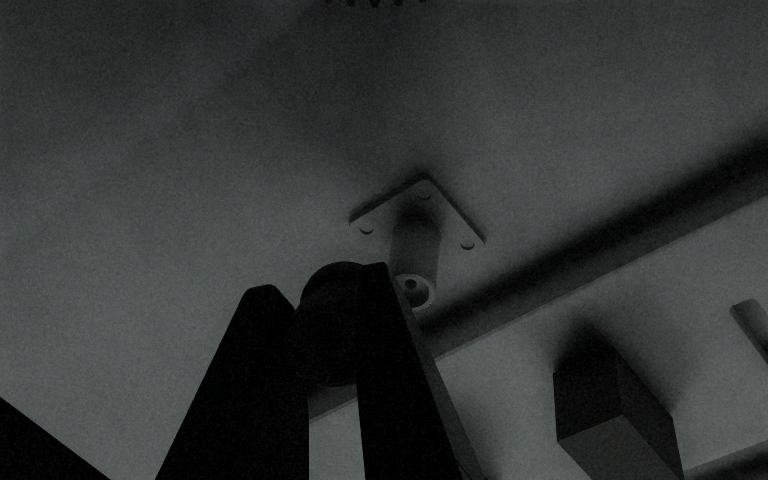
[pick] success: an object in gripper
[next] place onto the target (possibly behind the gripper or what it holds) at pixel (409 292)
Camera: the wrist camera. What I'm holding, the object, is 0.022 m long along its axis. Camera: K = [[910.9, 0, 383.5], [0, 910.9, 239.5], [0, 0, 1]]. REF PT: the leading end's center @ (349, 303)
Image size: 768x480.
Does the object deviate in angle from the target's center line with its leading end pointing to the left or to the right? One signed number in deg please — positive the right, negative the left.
6
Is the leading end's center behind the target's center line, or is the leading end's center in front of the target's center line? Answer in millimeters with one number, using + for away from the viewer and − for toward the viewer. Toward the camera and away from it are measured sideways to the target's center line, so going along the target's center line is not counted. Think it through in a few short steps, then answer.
Leading end at (349, 303), target at (409, 292)
Gap along the axis ≈ 2.4 mm
Pushed straight on, it lands at (351, 293)
Its miss has a component of 10.3 px away from the viewer
Scale that way ≈ 4.81 px/mm
Offset = 10.3 / 4.81 = 2.1 mm
Answer: 2.1
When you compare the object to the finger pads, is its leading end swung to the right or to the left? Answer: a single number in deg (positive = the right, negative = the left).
0
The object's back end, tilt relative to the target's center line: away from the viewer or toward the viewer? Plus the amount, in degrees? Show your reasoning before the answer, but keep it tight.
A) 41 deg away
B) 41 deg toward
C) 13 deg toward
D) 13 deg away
If it were straight, the object would be seen about 41° from end-on
It's seen about 28° from end-on
Its back end leans 41 - 28 = 13° toward the viewer, so its leading end points away from the viewer
Answer: C
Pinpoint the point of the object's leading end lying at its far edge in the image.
(342, 343)
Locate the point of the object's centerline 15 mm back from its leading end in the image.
(328, 348)
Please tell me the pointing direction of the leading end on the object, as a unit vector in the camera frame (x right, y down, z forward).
[0.17, -0.37, 0.92]
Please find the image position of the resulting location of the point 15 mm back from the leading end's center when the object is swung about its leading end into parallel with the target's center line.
(335, 370)
